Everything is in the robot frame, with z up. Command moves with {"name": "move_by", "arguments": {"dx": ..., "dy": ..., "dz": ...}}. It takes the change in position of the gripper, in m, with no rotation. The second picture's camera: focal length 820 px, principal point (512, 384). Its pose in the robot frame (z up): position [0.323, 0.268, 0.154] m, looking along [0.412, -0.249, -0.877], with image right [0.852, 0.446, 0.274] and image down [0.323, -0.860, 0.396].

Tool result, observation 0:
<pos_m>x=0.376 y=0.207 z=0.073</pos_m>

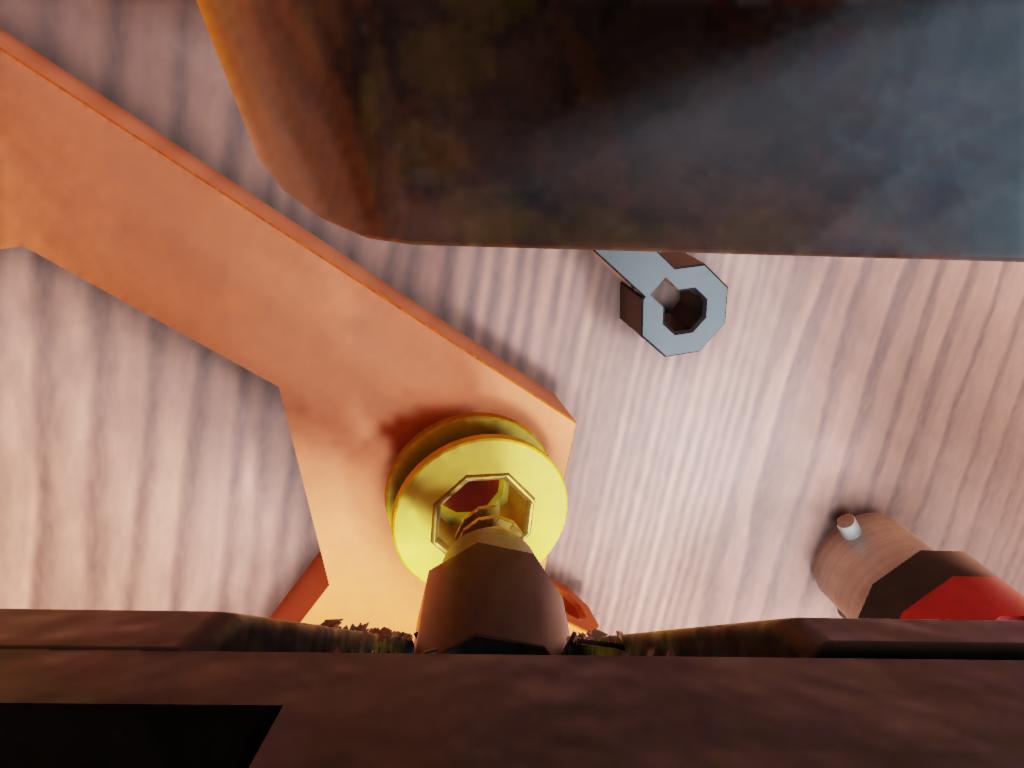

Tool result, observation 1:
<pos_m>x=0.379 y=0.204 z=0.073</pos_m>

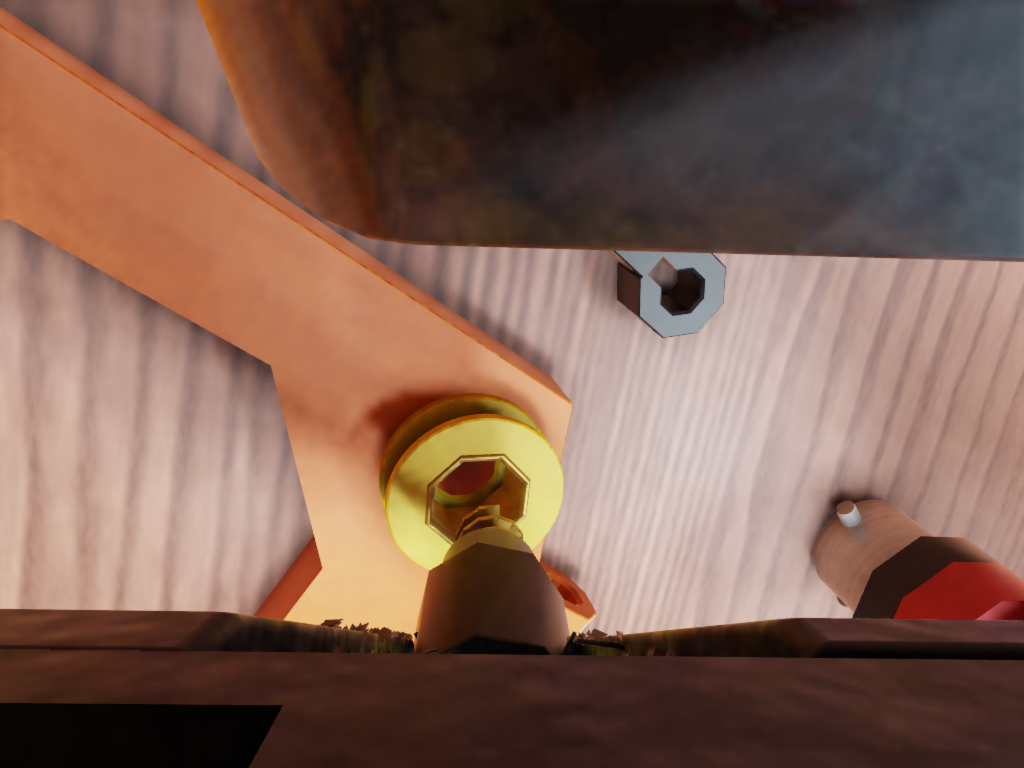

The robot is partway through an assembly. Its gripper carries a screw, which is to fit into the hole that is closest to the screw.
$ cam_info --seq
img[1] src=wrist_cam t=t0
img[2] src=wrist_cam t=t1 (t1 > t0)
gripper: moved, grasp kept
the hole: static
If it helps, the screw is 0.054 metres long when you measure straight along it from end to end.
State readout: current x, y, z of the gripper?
x=0.379 y=0.204 z=0.073
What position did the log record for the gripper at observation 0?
x=0.376 y=0.207 z=0.073
